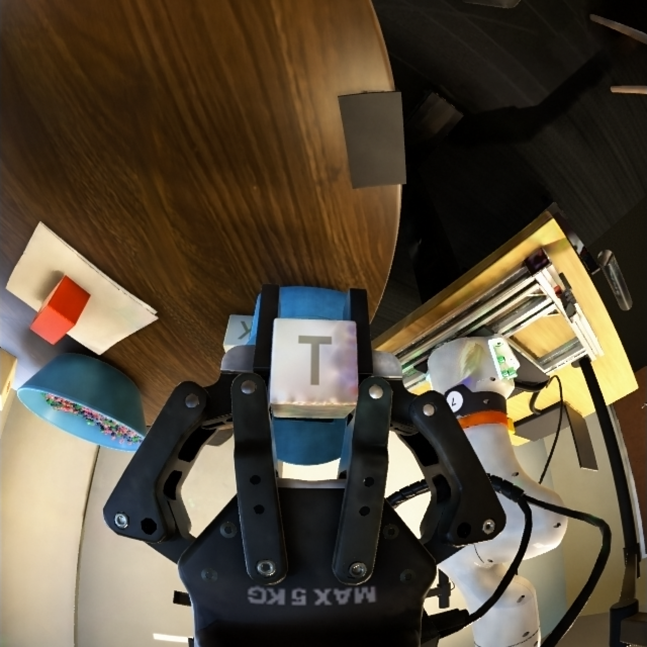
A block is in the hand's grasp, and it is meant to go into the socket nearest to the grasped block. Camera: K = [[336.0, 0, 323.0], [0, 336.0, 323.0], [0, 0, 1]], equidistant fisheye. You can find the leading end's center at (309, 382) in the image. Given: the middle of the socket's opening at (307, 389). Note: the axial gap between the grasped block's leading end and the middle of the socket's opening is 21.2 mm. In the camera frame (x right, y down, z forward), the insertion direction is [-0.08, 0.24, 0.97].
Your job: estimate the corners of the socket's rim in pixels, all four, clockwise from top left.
(277, 354), (340, 359), (336, 424), (272, 419)

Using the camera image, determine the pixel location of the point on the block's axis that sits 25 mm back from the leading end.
(313, 364)

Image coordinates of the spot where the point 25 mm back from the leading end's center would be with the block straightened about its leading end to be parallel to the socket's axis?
(312, 377)

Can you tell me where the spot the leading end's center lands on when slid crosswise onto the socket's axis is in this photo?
(308, 387)

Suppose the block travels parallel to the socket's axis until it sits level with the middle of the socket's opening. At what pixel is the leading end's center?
(308, 385)

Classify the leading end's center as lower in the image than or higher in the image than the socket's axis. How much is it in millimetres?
higher, 2 mm

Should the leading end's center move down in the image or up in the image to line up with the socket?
down

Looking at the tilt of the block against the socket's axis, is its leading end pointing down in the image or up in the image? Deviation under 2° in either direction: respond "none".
down

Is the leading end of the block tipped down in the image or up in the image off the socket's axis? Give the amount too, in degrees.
down, 10°
